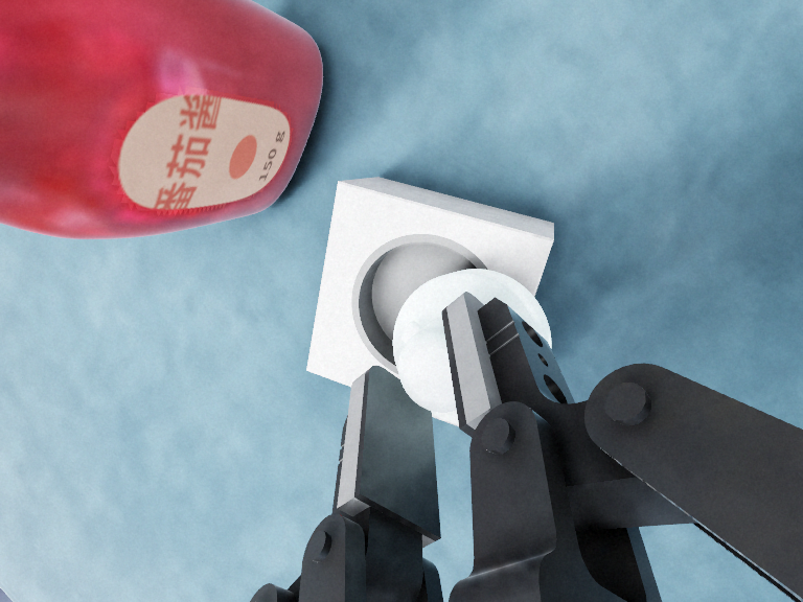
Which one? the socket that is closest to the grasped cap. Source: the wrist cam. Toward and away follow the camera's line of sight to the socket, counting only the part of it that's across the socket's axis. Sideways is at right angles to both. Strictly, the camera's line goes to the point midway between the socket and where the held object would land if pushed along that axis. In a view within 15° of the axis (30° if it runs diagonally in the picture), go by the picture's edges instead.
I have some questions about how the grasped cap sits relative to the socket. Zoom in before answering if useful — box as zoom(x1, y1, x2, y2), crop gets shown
zoom(270, 20, 760, 510)
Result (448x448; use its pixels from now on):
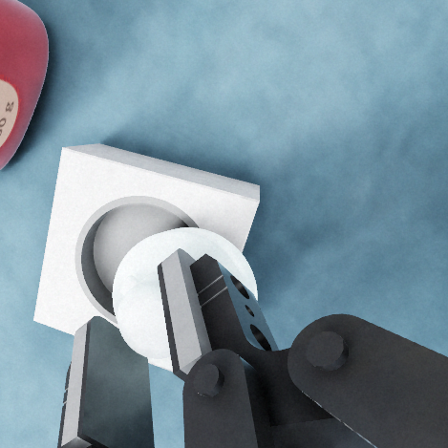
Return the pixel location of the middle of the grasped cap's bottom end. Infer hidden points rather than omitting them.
(189, 292)
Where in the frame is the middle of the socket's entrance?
(140, 266)
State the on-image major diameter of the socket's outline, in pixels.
128 px
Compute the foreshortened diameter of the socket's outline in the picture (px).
117 px
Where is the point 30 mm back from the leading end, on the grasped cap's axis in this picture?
(157, 317)
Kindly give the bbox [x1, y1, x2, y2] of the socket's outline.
[81, 203, 205, 325]
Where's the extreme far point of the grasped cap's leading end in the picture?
(157, 341)
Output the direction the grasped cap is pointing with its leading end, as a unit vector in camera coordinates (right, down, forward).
[0.42, -0.14, 0.90]
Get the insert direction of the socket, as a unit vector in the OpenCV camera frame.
[0.29, -0.28, 0.91]
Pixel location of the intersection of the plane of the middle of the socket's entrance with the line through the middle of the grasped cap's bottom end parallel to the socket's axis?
(192, 286)
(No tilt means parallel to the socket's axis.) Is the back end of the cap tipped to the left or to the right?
left
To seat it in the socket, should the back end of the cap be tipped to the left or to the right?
right
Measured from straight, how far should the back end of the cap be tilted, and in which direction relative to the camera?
3°, away from the camera
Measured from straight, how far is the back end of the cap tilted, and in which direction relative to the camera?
3°, toward the camera
